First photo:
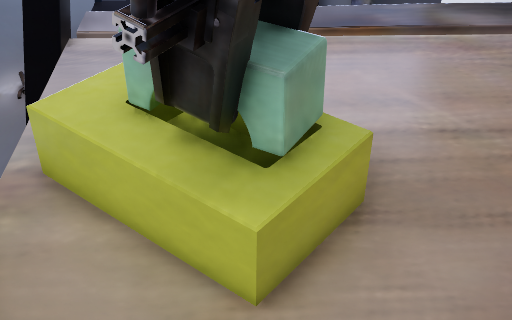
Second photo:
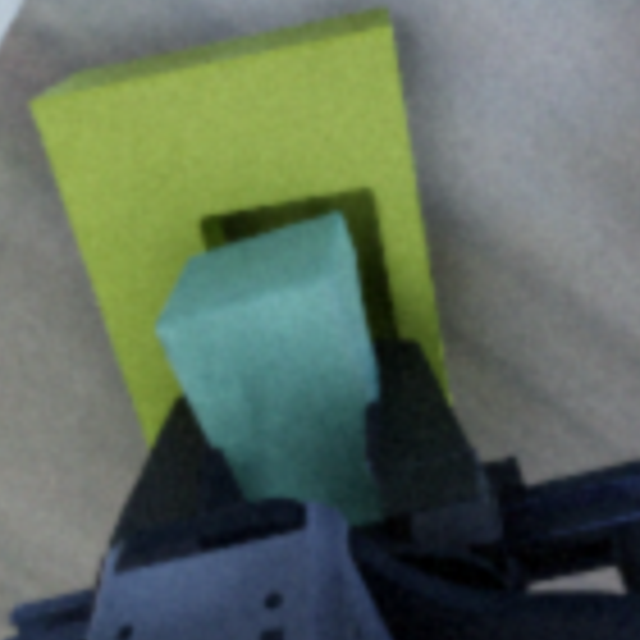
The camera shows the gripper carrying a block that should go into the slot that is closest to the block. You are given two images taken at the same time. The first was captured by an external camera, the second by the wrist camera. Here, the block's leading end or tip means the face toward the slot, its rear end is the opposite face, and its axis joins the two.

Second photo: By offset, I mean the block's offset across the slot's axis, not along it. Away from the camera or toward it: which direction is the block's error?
Away from the camera.
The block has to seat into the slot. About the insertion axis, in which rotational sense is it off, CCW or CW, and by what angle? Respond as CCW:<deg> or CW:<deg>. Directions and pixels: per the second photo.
CCW:8
